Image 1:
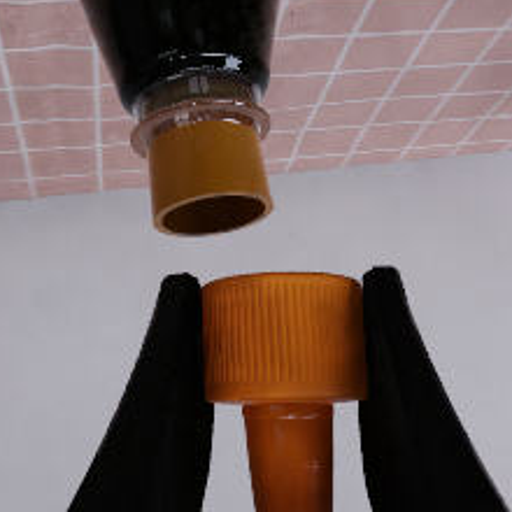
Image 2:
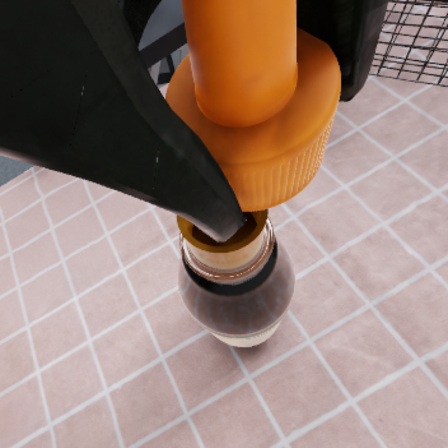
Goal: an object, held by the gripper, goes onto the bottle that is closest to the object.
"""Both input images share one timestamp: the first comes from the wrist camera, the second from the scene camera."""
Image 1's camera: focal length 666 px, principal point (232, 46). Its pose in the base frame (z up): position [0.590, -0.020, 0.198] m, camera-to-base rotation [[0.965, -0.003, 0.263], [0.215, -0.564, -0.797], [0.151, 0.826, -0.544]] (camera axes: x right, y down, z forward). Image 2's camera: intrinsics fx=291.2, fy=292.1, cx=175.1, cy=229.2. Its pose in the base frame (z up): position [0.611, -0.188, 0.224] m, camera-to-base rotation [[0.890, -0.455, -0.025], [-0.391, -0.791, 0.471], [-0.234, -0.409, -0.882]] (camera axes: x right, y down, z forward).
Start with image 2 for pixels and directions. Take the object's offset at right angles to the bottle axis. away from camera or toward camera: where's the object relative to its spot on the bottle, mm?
away from camera, 6.5 mm
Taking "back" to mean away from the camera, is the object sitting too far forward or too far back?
too far back
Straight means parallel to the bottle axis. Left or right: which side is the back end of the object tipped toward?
Left
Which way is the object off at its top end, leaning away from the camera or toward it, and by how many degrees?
Toward the camera, 8°
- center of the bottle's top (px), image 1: (213, 215)
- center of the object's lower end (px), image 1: (280, 287)
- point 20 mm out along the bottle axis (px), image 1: (228, 317)
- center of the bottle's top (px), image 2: (220, 210)
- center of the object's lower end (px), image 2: (249, 148)
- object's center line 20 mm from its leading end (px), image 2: (242, 85)
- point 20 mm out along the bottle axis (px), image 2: (211, 166)
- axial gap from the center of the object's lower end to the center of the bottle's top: 16.1 mm
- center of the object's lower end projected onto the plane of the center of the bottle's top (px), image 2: (250, 186)
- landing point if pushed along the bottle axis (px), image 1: (265, 208)
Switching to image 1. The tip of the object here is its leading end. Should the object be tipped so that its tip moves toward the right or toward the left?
Its tip should move toward the left.
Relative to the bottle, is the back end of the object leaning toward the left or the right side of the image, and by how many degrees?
Toward the left side, 8 degrees
